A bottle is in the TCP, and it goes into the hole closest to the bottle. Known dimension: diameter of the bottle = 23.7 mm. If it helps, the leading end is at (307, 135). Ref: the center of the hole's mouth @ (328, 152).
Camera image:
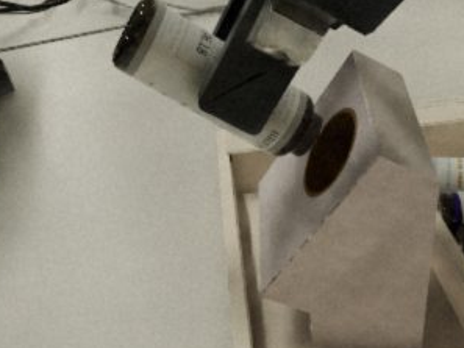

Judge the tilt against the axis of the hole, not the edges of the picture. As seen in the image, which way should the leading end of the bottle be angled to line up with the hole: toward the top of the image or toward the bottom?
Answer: top
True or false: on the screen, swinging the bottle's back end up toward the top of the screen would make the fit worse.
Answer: True
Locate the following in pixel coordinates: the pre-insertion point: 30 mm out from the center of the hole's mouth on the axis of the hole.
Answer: (250, 118)
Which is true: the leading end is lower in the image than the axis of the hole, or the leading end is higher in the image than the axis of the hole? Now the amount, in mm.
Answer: Higher, 2 mm
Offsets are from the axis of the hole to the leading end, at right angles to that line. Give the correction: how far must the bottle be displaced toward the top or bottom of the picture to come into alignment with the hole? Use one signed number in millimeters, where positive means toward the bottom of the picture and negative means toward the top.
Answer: +2 mm
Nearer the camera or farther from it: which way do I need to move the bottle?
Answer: Nearer the camera.
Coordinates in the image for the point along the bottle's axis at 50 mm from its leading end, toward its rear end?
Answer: (181, 61)
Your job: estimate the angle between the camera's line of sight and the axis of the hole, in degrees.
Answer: 67°
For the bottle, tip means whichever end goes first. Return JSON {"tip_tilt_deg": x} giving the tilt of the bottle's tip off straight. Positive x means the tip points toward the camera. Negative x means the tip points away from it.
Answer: {"tip_tilt_deg": -2}
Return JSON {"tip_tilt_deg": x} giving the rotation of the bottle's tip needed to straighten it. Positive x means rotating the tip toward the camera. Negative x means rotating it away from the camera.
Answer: {"tip_tilt_deg": 2}
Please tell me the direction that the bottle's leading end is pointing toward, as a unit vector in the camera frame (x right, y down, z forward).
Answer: [0.84, 0.40, 0.36]
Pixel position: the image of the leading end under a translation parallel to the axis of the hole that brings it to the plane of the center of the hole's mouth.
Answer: (324, 143)
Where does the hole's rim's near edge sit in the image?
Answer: (345, 160)
